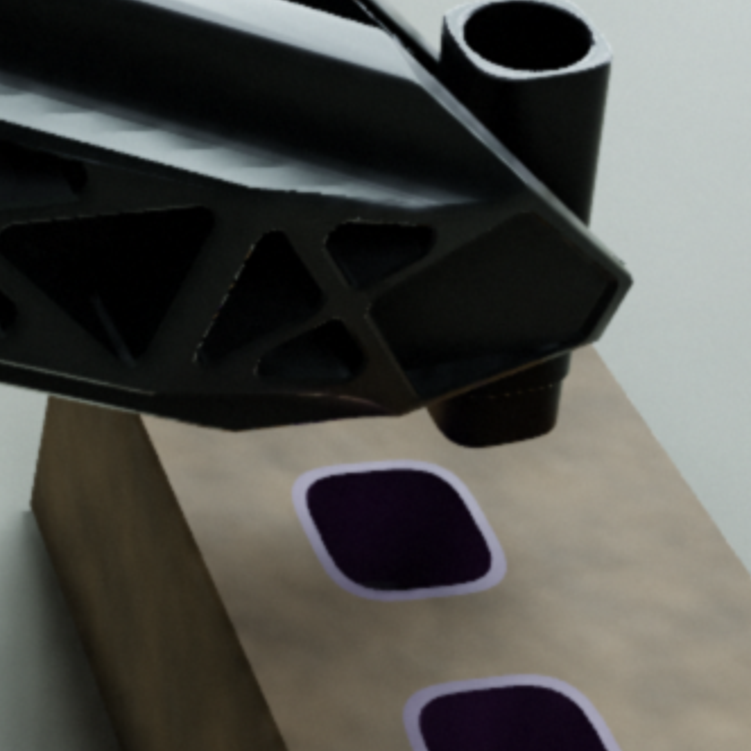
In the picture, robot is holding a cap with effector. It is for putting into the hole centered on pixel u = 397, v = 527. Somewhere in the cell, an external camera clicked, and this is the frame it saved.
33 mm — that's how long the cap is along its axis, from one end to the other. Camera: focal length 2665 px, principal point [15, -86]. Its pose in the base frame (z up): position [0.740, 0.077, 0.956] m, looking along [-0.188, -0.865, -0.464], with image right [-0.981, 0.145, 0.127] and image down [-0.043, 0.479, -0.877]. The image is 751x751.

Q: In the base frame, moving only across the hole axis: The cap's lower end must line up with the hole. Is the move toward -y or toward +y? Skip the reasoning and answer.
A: +y
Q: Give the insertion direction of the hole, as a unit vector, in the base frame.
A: [0.00, 0.00, -1.00]
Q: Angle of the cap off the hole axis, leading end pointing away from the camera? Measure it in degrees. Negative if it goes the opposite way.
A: +3
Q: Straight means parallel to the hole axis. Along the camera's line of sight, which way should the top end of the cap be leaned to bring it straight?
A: Away from the camera
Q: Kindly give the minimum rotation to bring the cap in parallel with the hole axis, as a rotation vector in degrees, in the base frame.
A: [0, -7, 0]
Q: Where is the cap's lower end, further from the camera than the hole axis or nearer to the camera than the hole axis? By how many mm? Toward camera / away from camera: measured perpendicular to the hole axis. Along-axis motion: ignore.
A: 7.1 mm further
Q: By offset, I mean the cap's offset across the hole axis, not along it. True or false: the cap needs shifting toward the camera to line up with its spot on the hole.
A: True
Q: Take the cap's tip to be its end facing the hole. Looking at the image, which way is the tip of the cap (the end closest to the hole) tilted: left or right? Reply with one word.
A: right
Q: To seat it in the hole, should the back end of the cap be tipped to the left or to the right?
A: right
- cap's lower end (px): [485, 407]
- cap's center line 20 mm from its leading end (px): [510, 189]
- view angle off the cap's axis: 51°
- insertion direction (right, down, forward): [-0.13, 0.88, 0.46]
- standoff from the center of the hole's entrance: 7.7 mm
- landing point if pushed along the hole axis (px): [464, 486]
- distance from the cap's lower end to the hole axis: 8.2 mm
